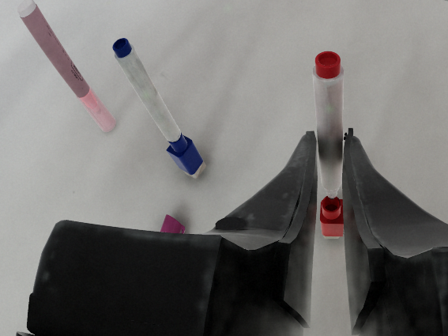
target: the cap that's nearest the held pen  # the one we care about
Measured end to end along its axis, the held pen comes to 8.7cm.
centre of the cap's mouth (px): [331, 203]
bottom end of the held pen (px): [332, 197]
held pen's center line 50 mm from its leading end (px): [330, 134]
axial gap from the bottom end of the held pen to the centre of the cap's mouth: 1 mm
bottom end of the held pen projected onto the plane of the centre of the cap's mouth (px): [332, 198]
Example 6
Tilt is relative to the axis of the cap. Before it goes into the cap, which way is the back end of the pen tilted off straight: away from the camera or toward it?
The back end is tilted 5° away from the camera.
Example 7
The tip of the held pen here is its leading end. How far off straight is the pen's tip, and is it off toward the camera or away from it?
5°, toward the camera
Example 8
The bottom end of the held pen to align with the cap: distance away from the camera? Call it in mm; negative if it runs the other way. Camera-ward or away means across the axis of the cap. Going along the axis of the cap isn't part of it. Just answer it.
-3
